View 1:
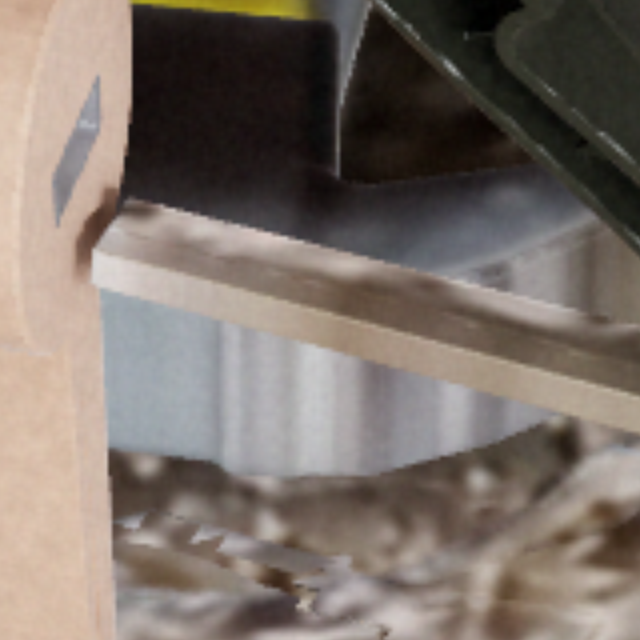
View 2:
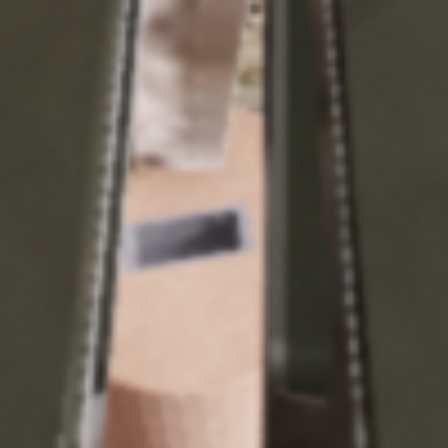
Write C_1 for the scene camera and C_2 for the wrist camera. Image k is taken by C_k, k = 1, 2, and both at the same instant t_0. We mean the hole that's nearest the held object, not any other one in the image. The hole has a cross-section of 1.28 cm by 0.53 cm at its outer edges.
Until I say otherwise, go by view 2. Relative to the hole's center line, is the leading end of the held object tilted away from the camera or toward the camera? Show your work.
If it were straight, the held object would be seen about 27° from end-on
It's seen about 30° from end-on
Its rear end leans 30 - 27 = 3° away from the camera, so its leading end points toward the camera
=> toward
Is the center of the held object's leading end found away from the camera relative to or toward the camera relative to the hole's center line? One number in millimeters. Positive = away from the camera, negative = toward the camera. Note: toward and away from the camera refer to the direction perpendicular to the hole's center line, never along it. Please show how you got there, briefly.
View 2: leading end at (179, 157), hole at (186, 238)
View 1: leading end at (104, 239), hole at (77, 150)
Let g be the gap along the axis, d the offset away from view 2's camera, and s the offset to the right in view 2
s ≈ 0.3 mm
In view 2 it looks 9.8 mm out along the axis: 0.41 g + 0.91 d = 9.8
In view 1 it looks 3.6 mm out along the axis: 0.97 g + 0.15 d - 0.19 s = 3.6
Solving: g = 2.3 mm, d = 9.7 mm
=> 9.7
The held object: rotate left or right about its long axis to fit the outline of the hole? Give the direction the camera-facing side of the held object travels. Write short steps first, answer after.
Across its leading end, its midline runs from (134, 154) to (223, 159)
Matched to the hole, that would run from (134, 162) to (222, 151)
So it's rolled about 12° left
=> right
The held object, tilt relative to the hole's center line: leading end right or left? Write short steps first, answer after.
Leading end at (179, 157)
20 mm back along its center line: (187, 65)
If it were straight, that would be at (168, 74)
The difference has a component of 19.1 px right
At about 9.16 px/mm, that's 19.1 / 9.16 = 2.1 mm
Its rear end leans asin(2.1 / 20) = 6° that way, so its leading end points left
=> left
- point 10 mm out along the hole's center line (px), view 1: (183, 166)
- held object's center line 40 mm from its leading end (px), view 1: (519, 347)
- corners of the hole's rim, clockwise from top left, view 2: (129, 227), (236, 208), (243, 249), (135, 268)
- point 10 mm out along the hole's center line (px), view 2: (182, 202)
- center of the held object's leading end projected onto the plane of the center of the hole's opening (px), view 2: (180, 165)
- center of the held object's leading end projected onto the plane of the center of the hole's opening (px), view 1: (80, 235)
